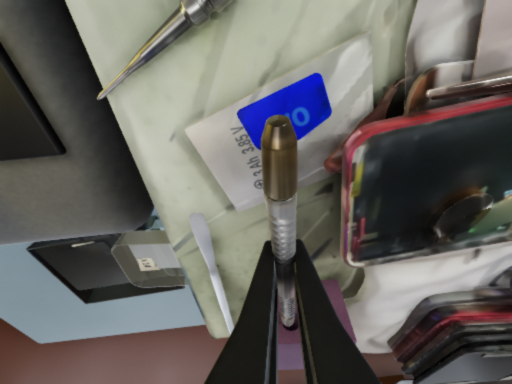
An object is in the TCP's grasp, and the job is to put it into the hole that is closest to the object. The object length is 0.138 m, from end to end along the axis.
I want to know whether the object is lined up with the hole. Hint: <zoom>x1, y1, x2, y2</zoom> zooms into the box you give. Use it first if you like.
<zoom>230, 260, 330, 360</zoom>
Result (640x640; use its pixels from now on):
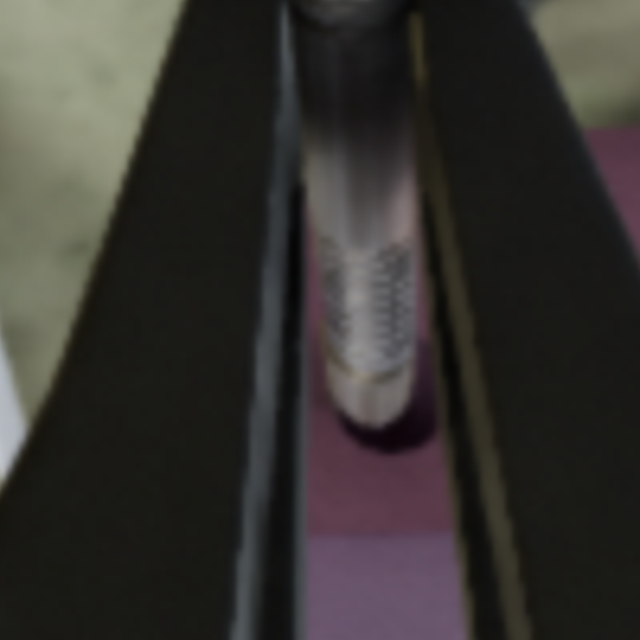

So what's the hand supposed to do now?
Swing the object's back end 11 degrees away from the camera, pivoting on its leading end. Move the object 1.8 mm right and 1.7 mm away from the camera. Then slide it straight in.
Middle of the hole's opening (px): (389, 388)
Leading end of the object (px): (371, 393)
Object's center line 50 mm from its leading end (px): (362, 213)
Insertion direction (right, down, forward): [0.13, 0.80, 0.58]
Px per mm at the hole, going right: 10.2
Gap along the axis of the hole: 2.9 mm
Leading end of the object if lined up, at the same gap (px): (388, 374)
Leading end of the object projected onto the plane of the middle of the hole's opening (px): (373, 407)
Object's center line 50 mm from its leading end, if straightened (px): (339, 84)
